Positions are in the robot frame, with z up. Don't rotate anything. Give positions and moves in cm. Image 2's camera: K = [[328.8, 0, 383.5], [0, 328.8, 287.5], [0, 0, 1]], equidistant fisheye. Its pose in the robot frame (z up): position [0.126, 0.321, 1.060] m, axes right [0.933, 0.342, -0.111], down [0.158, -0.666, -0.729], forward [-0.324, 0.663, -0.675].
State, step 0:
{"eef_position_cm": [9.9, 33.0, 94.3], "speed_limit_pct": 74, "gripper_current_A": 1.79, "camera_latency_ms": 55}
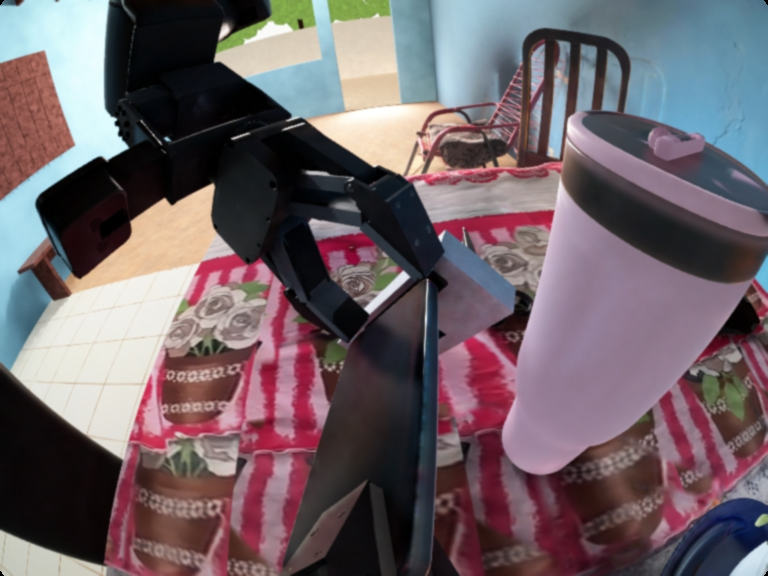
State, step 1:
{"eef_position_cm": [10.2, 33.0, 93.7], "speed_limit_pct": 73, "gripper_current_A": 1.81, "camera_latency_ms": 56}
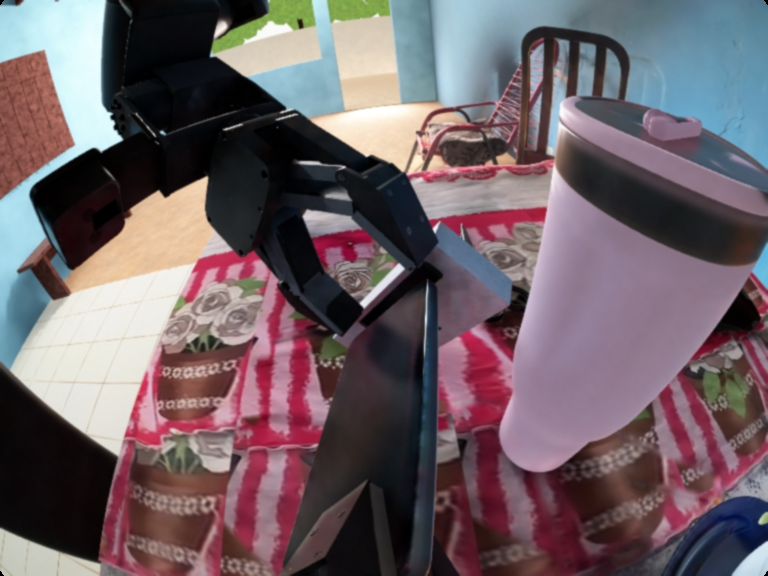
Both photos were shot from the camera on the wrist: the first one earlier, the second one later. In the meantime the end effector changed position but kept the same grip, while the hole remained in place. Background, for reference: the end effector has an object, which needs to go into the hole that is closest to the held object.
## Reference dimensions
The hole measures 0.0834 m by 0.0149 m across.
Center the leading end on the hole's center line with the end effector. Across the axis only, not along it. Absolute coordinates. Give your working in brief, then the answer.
Now at [10.2, 33.0, 93.7]
Move by [-0.1, 0.0, -0.2]
x: 10.2 - 0.1 = 10.1
y: 33.0 + 0.0 = 33.0
z: 93.7 - 0.2 = 93.5
Answer: [10.1, 33.0, 93.5]
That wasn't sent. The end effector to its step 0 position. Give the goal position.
[9.9, 33.0, 94.3]
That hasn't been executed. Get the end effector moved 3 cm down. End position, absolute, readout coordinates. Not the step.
[10.2, 33.0, 90.7]
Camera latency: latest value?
56 ms
